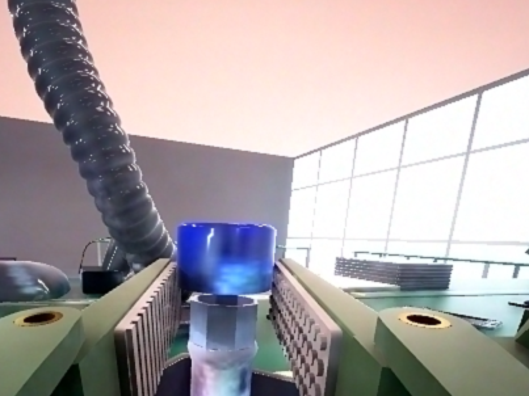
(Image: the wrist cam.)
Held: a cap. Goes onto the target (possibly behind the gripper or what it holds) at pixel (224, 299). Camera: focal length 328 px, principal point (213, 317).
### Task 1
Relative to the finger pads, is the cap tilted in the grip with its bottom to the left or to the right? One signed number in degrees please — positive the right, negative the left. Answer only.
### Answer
-2

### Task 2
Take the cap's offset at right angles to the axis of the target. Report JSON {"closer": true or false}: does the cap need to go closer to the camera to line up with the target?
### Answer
{"closer": false}

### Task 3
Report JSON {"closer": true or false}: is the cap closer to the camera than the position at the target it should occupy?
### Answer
{"closer": true}
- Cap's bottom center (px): (224, 285)
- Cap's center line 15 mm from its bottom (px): (225, 243)
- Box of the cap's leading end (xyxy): [176, 279, 271, 295]
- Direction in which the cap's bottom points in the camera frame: [-0.03, 0.97, 0.26]
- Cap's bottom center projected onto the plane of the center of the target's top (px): (223, 306)
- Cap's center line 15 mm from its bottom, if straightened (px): (226, 243)
